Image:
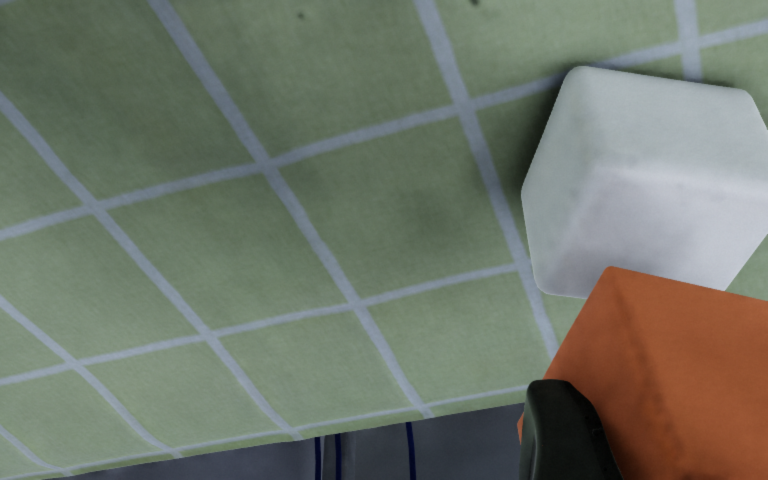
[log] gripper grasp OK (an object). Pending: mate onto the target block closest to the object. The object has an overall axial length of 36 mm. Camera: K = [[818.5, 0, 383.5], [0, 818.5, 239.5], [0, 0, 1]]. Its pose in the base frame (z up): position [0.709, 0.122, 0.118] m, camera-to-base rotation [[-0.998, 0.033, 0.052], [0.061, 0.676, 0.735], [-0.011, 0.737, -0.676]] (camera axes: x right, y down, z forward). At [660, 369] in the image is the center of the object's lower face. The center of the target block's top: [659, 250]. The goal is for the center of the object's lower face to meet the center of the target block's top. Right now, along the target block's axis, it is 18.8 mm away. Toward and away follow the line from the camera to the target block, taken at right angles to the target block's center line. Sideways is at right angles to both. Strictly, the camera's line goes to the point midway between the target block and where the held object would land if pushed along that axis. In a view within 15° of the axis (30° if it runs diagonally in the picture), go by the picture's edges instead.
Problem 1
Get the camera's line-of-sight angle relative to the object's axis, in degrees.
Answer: 49°
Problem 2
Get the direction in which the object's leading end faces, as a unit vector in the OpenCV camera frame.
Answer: [-0.01, -0.61, 0.80]
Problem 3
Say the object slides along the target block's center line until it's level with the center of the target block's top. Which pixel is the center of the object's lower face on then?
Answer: [636, 276]
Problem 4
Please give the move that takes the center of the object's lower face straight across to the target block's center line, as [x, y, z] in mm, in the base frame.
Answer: [-2.6, -6.5, 0.0]
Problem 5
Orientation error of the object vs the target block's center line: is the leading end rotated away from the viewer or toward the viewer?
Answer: Away
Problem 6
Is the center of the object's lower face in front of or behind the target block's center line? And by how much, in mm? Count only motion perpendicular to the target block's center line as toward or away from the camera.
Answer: Behind, 5.3 mm
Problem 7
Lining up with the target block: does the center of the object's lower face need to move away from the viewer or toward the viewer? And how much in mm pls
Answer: Toward, 5.3 mm
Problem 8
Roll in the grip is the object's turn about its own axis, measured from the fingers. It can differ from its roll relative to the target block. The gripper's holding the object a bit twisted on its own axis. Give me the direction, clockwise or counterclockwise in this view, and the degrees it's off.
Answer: Clockwise, 16°
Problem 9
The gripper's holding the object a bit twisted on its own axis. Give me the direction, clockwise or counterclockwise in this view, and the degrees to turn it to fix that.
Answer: Counterclockwise, 16°
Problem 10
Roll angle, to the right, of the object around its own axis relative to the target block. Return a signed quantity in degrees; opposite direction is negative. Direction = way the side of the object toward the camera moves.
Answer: +6
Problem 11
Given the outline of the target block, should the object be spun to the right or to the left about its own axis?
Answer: Left
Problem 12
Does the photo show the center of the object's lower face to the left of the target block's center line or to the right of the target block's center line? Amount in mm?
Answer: Left, 4.6 mm
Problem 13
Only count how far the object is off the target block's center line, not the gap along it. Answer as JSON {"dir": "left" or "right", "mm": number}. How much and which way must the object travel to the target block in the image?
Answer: {"dir": "right", "mm": 4.6}
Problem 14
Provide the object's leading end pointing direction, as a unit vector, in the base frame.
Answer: [0.03, 0.18, -0.98]
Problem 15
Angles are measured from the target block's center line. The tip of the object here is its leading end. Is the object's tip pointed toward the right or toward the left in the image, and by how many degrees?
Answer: Toward the left, 5°
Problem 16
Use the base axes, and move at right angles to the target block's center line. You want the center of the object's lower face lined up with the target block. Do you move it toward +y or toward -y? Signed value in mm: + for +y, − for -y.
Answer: -6.5
